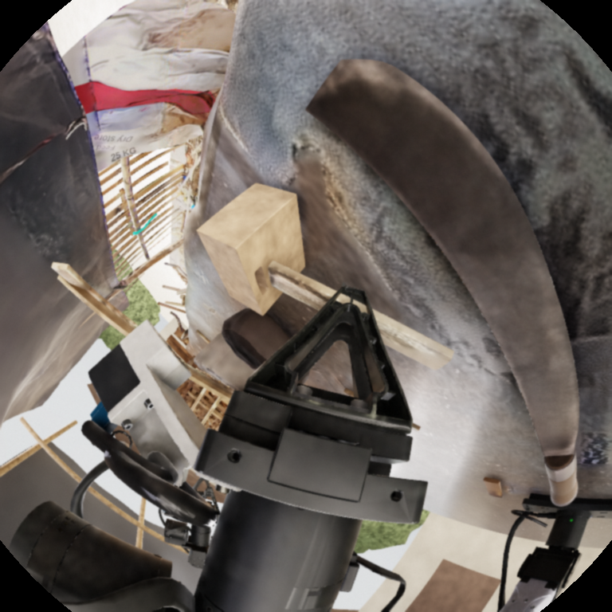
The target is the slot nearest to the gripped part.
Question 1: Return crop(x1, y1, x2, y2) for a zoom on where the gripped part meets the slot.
crop(250, 220, 360, 330)
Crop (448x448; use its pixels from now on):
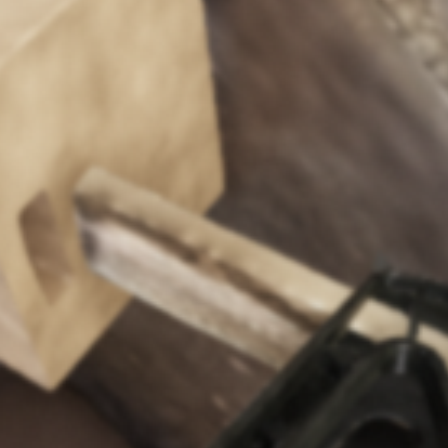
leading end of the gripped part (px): (90, 221)
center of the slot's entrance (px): (46, 251)
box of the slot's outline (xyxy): [19, 190, 73, 304]
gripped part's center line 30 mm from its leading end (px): (267, 310)
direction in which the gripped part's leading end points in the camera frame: [-0.86, -0.44, 0.25]
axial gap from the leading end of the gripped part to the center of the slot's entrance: 4.3 mm
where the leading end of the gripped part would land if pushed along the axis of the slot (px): (68, 210)
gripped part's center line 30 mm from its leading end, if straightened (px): (260, 308)
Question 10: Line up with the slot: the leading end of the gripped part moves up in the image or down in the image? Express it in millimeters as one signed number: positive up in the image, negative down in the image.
-6.8
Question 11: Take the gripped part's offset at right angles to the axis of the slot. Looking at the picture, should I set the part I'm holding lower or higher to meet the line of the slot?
lower
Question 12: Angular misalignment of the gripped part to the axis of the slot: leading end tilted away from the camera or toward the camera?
toward
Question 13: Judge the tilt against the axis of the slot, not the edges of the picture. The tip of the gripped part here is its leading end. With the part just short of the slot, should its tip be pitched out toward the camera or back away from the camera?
Back away from the camera
